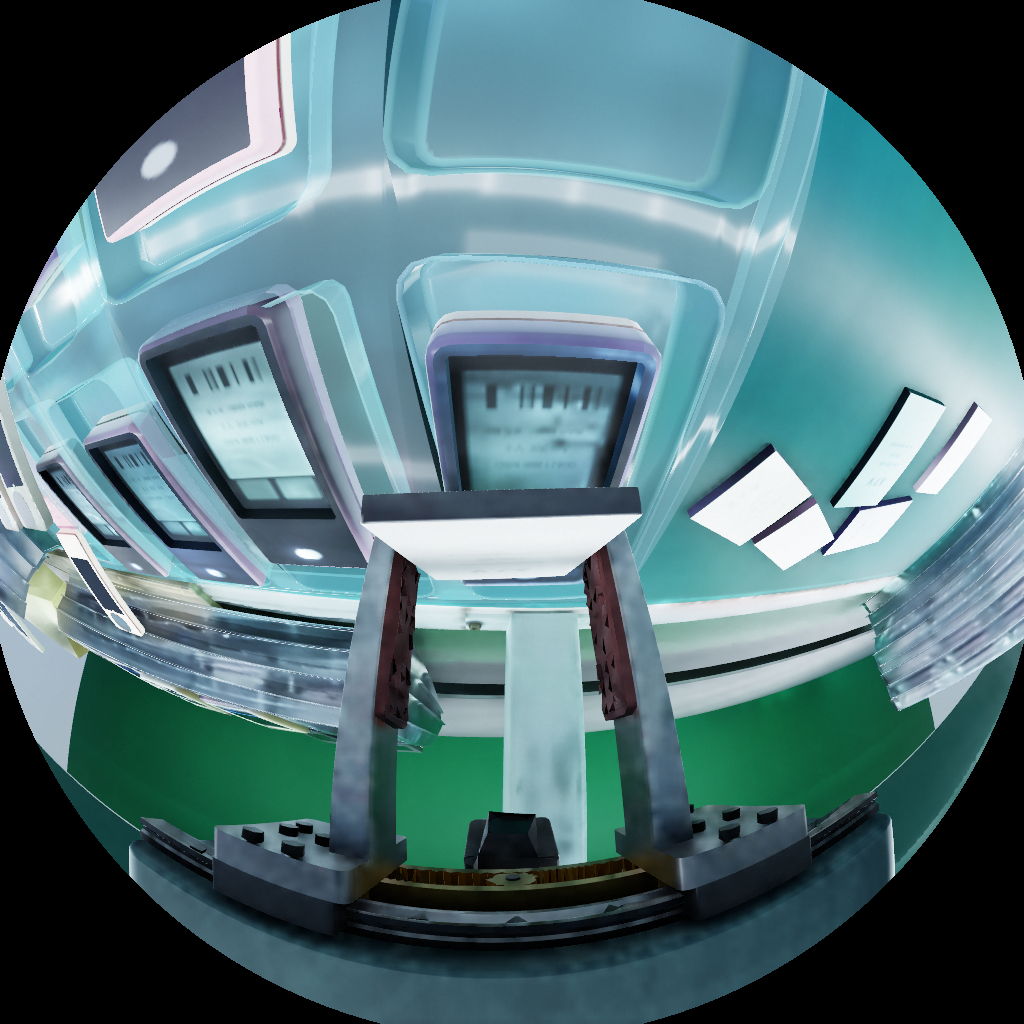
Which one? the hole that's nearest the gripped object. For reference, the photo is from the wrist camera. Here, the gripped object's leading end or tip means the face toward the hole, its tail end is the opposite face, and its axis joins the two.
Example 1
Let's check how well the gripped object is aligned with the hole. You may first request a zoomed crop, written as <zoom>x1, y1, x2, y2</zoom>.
<zoom>190, 240, 660, 710</zoom>
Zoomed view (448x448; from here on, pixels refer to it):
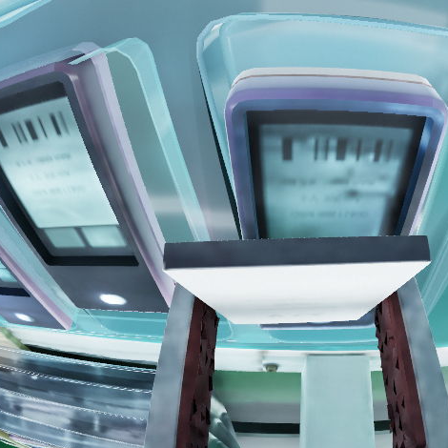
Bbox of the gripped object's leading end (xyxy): [163, 234, 427, 310]
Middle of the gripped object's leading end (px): (295, 287)
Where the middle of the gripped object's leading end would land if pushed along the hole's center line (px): (295, 222)
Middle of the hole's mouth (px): (331, 220)
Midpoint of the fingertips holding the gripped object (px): (296, 301)
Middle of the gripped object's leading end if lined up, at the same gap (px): (338, 284)
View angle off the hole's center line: 45 degrees
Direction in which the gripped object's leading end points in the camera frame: [-0.04, -0.95, 0.30]
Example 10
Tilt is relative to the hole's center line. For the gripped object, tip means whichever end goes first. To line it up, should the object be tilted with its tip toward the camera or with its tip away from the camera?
Tilt it 21° with its tip away from the camera.
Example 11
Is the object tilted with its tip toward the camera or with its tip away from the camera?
It's tilted 21° with its tip toward the camera.
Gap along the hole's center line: 21.8 mm
